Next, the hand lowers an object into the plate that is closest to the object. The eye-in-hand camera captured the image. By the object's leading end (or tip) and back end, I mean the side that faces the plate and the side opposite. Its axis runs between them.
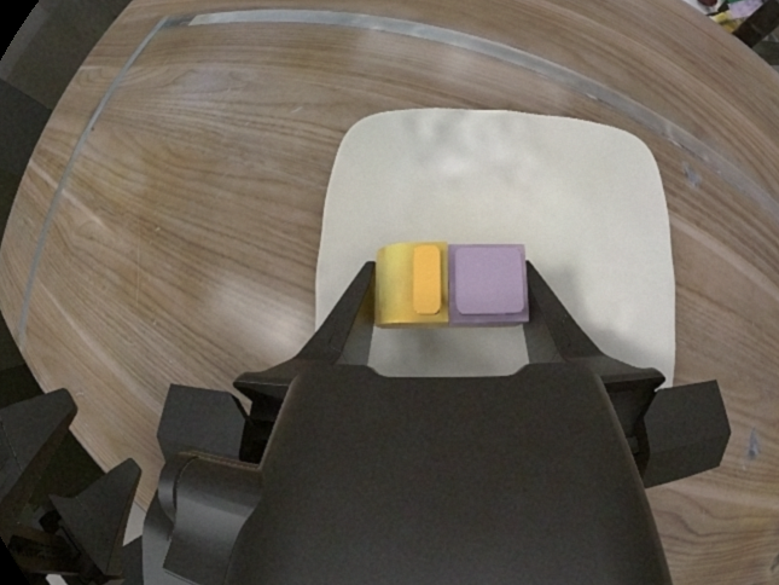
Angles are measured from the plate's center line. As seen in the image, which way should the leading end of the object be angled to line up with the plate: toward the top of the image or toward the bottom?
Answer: top
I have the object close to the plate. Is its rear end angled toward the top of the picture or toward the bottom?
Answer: Top
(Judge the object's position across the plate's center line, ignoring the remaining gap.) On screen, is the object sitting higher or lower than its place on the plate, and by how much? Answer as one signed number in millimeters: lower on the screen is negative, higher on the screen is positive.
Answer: -9.3 mm
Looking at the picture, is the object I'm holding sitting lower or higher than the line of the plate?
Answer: lower
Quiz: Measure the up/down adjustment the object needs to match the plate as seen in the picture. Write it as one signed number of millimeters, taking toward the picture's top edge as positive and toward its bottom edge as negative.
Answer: +9.3 mm
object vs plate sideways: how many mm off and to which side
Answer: 34.7 mm, left
